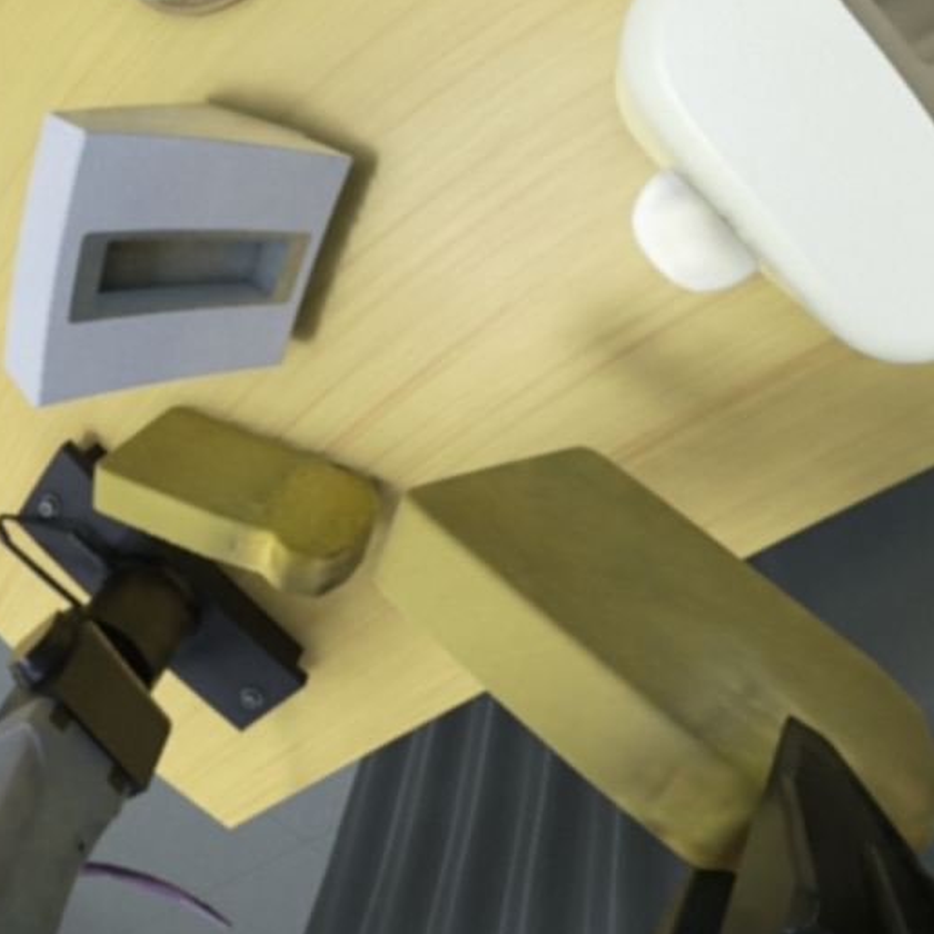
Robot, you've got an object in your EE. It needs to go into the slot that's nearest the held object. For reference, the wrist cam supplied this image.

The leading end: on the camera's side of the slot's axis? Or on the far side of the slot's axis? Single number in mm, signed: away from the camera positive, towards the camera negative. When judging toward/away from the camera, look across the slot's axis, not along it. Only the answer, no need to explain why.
-9

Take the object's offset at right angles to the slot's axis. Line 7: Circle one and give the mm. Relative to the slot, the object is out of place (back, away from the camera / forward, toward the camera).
Forward, toward the camera, 9 mm

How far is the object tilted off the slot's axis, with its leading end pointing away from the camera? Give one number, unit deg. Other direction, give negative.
1.1

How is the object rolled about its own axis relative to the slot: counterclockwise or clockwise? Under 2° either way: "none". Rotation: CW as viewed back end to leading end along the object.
none

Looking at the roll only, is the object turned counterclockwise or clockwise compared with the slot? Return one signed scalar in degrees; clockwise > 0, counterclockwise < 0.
-0.6

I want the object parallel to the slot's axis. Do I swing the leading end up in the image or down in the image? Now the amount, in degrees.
0.6° down
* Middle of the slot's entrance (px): (197, 270)
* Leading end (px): (487, 498)
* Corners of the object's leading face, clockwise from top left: (399, 486), (581, 442), (547, 507), (369, 574)
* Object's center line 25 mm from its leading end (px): (557, 553)
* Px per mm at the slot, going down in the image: 2.7
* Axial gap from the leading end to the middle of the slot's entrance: 166 mm
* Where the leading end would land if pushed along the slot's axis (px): (177, 269)
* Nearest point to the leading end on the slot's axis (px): (506, 494)
